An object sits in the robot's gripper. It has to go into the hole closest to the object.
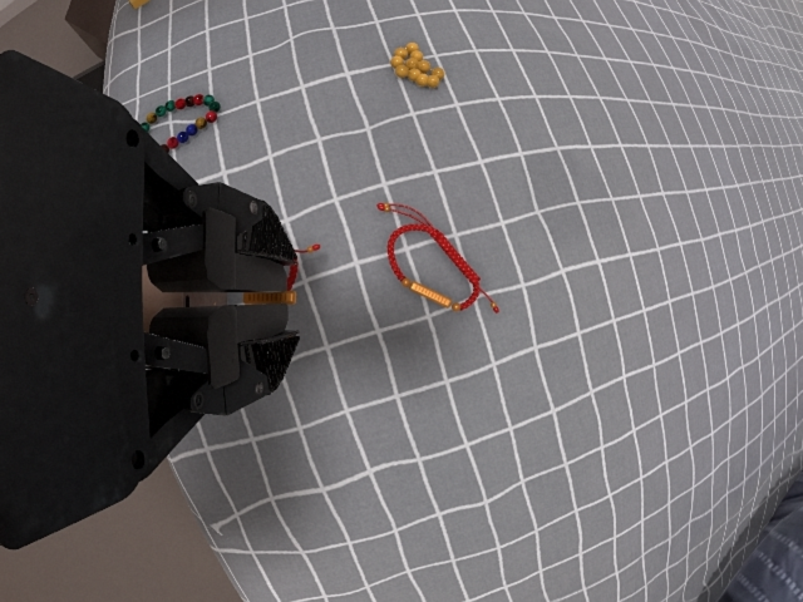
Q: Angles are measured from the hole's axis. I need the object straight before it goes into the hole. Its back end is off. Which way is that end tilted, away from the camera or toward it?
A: Toward the camera.

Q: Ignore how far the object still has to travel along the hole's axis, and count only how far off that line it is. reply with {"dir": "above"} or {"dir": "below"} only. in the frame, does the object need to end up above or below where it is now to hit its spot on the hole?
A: {"dir": "below"}

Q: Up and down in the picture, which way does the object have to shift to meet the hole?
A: Down

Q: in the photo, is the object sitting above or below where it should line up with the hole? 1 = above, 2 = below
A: 1
